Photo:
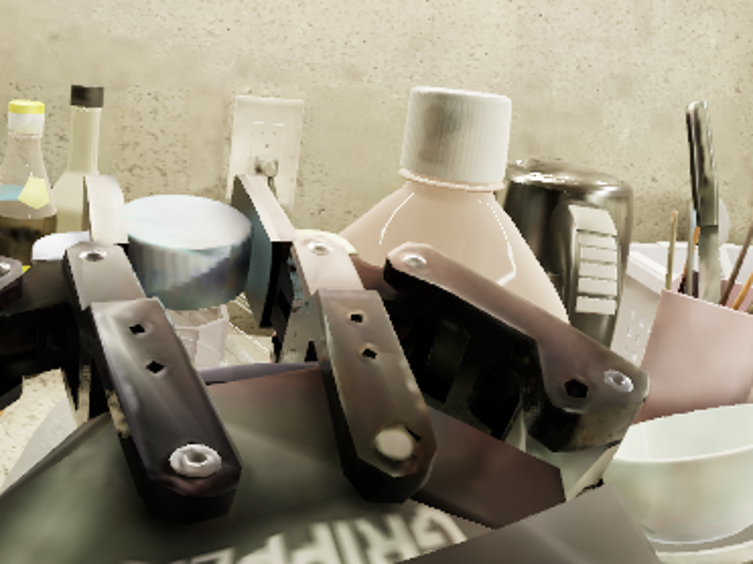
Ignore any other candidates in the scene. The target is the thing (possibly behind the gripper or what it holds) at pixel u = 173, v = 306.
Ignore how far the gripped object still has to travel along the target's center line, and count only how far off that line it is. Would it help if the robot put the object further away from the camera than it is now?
No

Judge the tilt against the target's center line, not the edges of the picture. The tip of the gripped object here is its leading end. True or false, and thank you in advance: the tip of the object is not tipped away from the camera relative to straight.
False
